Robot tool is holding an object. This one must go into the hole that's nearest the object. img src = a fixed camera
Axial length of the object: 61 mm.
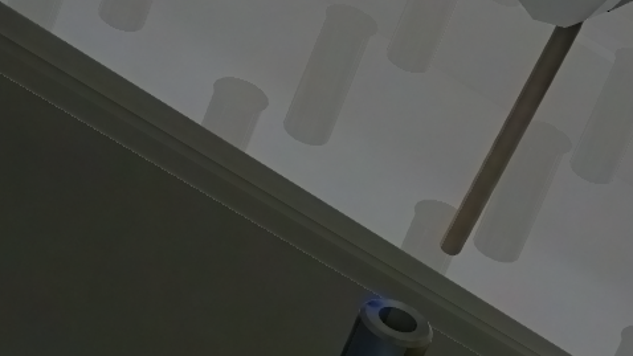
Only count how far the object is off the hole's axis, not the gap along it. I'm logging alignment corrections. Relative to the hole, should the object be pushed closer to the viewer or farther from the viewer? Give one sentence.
It should be pushed closer to the viewer.

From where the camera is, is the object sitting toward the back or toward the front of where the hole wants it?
back

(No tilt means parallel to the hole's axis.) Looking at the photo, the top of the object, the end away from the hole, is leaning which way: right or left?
right

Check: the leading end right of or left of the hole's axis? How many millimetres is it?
1.7 mm right

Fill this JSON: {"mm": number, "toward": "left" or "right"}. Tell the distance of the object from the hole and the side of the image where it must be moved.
{"mm": 1.7, "toward": "left"}

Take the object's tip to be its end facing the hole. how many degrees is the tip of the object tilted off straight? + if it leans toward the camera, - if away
-1.8°

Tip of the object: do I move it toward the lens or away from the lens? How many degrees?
Toward the lens, 1.8°

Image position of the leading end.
(449, 249)

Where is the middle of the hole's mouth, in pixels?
(397, 319)

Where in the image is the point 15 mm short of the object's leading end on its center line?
(517, 121)

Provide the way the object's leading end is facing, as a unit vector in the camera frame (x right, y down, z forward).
[-0.39, 0.75, 0.54]

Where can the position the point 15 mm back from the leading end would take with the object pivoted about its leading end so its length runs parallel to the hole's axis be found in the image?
(508, 113)

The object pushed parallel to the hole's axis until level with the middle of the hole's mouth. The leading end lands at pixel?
(421, 312)

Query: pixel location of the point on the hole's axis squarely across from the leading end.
(425, 256)
